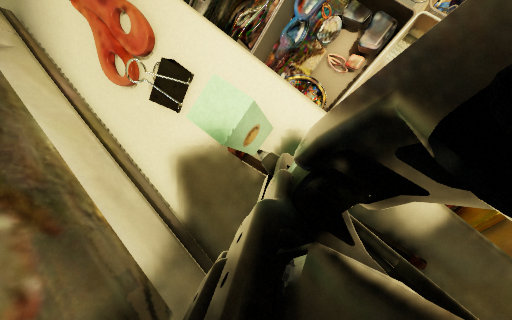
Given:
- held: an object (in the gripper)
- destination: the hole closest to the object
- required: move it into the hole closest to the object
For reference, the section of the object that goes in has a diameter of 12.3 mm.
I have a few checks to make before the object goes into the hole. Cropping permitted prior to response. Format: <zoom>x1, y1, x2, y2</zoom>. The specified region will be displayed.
<zoom>220, 100, 320, 200</zoom>
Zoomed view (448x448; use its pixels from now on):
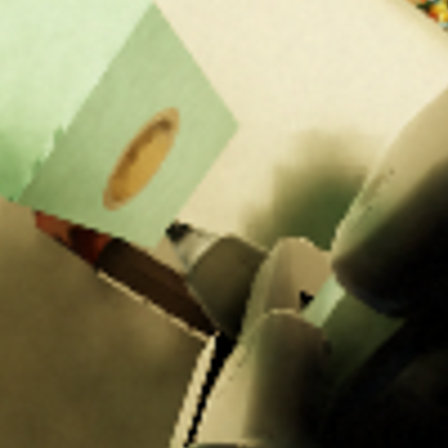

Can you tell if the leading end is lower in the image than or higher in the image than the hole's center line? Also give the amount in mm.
5.2 mm lower

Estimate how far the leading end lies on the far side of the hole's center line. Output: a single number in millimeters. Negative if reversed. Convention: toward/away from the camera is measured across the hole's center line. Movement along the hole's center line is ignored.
+4.3

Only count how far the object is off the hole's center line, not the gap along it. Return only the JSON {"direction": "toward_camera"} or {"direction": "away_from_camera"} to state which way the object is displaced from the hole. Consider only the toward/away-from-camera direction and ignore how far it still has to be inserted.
{"direction": "away_from_camera"}

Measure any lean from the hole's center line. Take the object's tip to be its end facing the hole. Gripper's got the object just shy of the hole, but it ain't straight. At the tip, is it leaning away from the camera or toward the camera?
Away

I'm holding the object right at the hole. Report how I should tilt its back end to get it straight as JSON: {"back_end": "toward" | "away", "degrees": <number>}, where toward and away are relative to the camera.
{"back_end": "away", "degrees": 10}

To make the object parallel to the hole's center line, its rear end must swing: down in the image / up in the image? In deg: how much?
4° up

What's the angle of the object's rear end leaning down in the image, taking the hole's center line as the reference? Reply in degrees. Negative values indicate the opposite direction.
+4

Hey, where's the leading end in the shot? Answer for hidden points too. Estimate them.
(171, 226)

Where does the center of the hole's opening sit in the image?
(142, 160)

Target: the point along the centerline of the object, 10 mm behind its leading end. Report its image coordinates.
(221, 270)

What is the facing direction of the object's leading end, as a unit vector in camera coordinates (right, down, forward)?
[-0.68, -0.61, 0.40]

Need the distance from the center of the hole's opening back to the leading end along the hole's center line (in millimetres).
7.6

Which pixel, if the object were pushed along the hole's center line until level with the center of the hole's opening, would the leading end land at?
(129, 196)

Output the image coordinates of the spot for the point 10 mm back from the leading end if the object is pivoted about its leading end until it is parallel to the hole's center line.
(227, 267)
